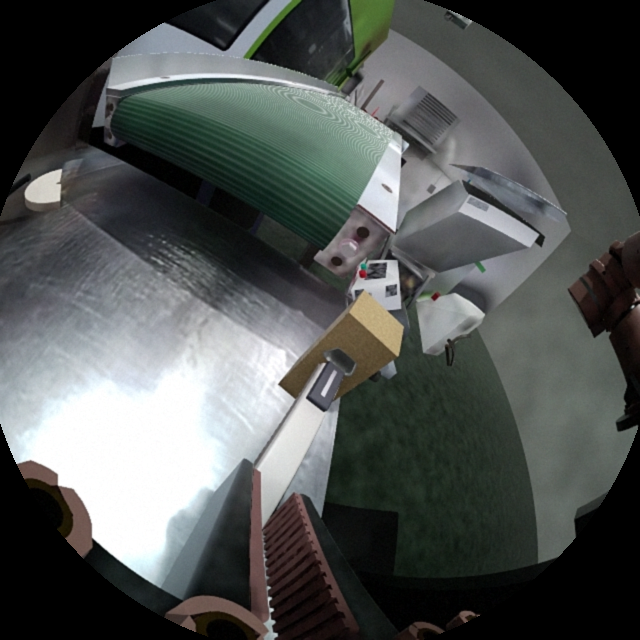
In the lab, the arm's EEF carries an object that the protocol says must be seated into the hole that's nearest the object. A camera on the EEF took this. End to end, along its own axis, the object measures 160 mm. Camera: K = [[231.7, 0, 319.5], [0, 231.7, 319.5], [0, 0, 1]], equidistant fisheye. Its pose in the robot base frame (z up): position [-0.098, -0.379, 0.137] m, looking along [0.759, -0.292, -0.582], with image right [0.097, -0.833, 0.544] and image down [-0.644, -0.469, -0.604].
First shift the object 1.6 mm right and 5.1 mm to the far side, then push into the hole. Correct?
Not yet. That move goes the wrong way. Shift the object 1.6 mm right and 5.1 mm to the near side. Then push it straight in.
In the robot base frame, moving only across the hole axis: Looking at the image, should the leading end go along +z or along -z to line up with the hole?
+z
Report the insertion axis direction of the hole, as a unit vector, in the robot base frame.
[0.94, -0.35, 0.00]
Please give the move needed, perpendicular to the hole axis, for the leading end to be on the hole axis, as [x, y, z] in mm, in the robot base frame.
[-0.1, -0.1, 5.3]
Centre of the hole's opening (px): [341, 361]
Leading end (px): [332, 369]
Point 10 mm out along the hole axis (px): [334, 372]
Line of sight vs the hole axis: 41 degrees
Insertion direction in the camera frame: [0.38, -0.44, 0.81]
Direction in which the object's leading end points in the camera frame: [0.37, -0.46, 0.80]
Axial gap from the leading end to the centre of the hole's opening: 4.0 mm
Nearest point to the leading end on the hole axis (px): [338, 365]
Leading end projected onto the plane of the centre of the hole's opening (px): [335, 365]
